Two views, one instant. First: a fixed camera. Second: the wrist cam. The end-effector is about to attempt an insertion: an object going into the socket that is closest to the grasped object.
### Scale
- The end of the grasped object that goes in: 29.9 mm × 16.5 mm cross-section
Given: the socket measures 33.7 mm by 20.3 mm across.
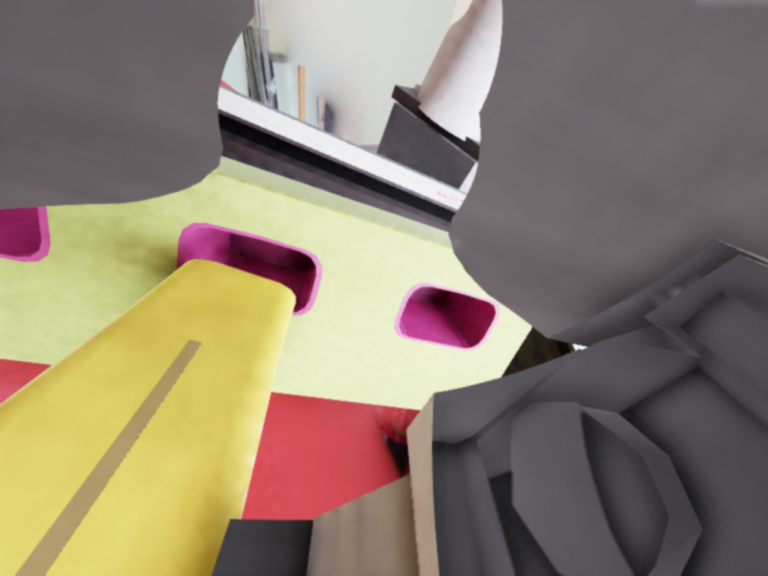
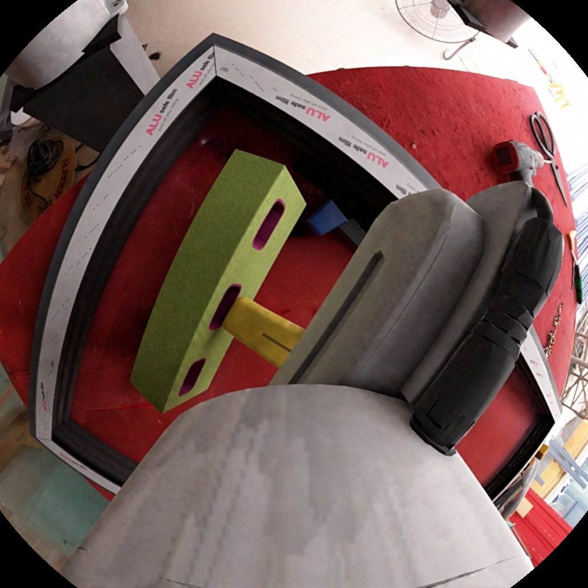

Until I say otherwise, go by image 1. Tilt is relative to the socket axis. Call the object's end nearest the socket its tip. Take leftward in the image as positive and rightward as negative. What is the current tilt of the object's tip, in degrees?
-6°
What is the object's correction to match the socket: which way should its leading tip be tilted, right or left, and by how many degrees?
Left, 6 degrees
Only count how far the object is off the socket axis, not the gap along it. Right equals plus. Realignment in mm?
1.2 mm
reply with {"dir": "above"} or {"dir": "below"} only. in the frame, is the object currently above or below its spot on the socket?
{"dir": "below"}
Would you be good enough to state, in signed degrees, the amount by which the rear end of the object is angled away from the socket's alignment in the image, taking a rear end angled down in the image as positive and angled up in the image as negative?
+10°
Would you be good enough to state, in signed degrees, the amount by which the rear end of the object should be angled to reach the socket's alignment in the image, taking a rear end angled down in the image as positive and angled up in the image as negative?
-10°
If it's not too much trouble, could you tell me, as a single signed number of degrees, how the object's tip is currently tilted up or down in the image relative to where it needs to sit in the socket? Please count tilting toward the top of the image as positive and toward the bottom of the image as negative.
+10°
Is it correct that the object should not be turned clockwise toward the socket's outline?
Yes
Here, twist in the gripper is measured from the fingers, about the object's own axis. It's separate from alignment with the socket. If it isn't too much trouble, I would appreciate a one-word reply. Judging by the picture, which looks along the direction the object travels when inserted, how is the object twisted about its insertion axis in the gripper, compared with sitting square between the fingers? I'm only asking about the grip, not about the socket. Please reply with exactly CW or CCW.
CW
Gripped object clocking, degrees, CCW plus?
-8°
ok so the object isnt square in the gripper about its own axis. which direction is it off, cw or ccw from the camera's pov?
cw
